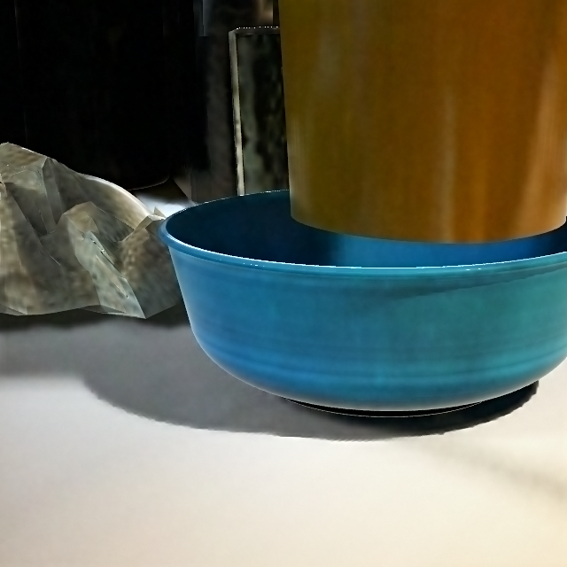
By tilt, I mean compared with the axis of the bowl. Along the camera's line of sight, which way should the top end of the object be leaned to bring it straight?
Toward the camera
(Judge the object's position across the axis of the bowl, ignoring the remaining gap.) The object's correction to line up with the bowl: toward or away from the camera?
Away
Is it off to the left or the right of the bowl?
right
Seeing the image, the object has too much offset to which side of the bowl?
The right
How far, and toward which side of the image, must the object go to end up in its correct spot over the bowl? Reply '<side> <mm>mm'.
left 10.6mm
